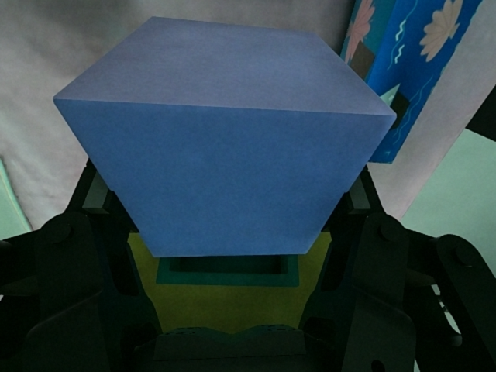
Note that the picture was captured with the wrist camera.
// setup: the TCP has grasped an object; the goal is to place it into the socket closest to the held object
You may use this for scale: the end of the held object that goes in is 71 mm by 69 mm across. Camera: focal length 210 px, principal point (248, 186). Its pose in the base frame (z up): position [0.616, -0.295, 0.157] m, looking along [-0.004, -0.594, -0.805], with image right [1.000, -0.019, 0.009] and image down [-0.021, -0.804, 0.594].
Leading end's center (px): (232, 195)
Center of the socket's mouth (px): (232, 213)
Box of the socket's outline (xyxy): [168, 162, 288, 274]
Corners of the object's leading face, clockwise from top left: (180, 153), (283, 154), (306, 255), (153, 258)
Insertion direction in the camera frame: [-0.05, 0.40, 0.92]
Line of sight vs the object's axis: 39°
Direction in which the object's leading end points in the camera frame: [-0.04, 0.66, 0.75]
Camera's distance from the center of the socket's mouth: 13.8 cm
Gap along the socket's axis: 23.2 mm
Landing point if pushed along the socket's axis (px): (232, 207)
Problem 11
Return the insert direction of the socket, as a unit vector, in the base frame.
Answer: [-0.07, -0.86, -0.50]
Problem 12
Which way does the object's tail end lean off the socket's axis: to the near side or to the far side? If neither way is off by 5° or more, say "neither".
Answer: Far side
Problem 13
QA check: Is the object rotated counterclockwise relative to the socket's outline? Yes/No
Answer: Yes
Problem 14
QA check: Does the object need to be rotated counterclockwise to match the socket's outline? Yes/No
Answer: No
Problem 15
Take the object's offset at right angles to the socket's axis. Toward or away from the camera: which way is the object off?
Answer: Away from the camera
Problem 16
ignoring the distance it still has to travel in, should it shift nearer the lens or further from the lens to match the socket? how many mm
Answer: nearer the lens, 3.8 mm
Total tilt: 18°
